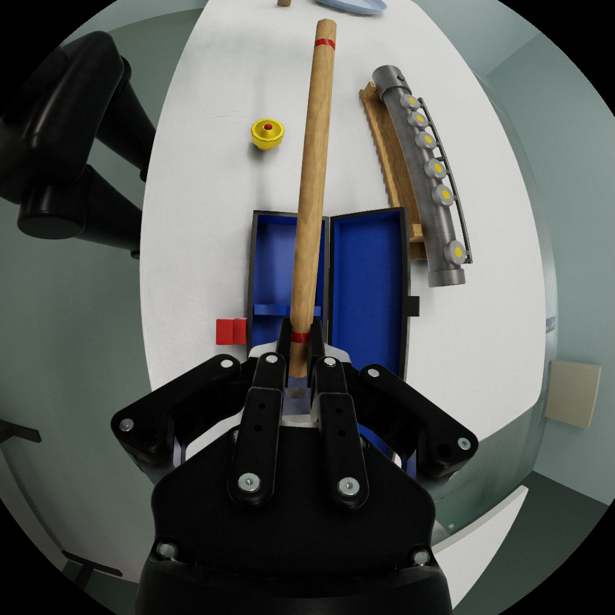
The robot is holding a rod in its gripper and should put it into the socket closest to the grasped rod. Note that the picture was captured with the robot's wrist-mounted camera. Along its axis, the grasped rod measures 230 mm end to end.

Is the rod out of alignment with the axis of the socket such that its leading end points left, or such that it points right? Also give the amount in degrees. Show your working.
Leading end at [297, 373]
50 mm back along its center line: [303, 292]
If it were straight, that would be at [302, 291]
The difference has a component of 1.0 px right
At about 1.85 px/mm, that's 1.0 / 1.85 = 0.5 mm
Its rear end leans asin(0.5 / 50) = 1° that way, so its leading end points left
Final answer: left, 1 deg

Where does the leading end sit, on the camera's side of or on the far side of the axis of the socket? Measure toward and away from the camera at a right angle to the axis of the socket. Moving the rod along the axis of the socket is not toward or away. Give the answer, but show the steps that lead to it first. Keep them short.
Leading end at [297, 373], socket at [296, 392]
Gap along the axis ≈ 11.4 mm
Pushed straight in, it lands at [296, 389]
Its miss has a component of 3.5 px away from the camera
Scale that way ≈ 0.84 px/mm
Offset = 3.5 / 0.84 = 4.2 mm
Final answer: far side

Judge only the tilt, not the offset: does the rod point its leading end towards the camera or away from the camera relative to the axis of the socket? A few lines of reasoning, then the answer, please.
If it were straight, the rod would be seen about 62° from end-on
It's seen about 59° from end-on
Its rear end leans 62 - 59 = 3° towards the camera, so its leading end points away from the camera
Final answer: away

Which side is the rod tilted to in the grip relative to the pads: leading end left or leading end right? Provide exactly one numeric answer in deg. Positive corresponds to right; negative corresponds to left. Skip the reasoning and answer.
1
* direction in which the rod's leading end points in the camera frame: [-0.08, 0.96, 0.28]
